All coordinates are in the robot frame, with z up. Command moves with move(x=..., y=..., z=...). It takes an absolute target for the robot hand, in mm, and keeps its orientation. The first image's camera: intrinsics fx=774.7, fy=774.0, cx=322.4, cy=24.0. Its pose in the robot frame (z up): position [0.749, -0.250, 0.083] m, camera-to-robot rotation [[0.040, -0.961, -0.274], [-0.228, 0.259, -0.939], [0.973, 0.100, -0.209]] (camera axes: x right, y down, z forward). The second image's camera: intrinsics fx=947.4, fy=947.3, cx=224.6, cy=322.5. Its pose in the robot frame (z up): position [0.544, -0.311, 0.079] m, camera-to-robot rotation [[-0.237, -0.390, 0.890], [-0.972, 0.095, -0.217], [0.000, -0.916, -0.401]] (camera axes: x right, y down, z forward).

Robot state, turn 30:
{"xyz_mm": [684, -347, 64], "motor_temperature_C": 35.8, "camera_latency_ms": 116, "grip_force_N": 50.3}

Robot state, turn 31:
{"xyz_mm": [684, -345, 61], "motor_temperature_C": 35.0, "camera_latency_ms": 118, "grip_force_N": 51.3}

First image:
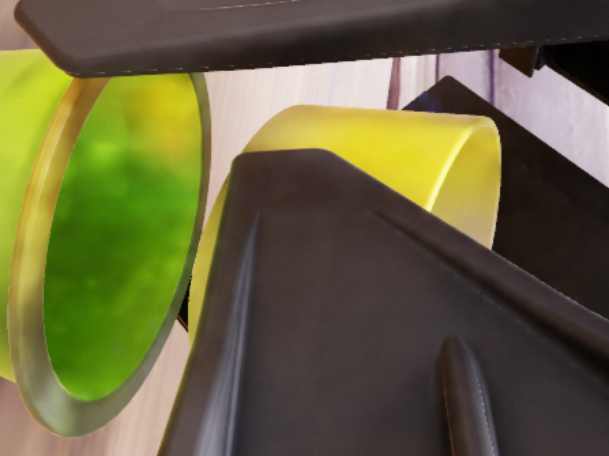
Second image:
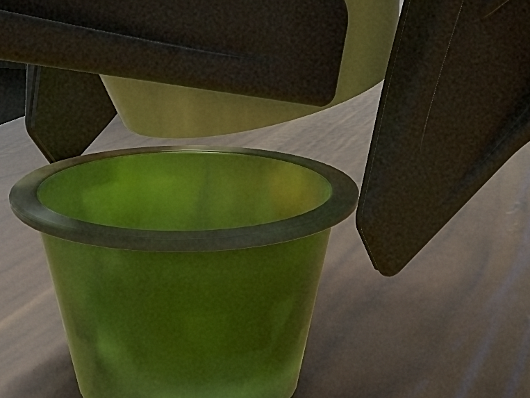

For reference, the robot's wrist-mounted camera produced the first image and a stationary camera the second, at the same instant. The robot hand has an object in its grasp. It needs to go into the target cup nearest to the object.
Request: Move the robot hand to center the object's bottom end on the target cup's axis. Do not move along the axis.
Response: move(x=691, y=-335, z=61)
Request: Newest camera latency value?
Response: 118 ms
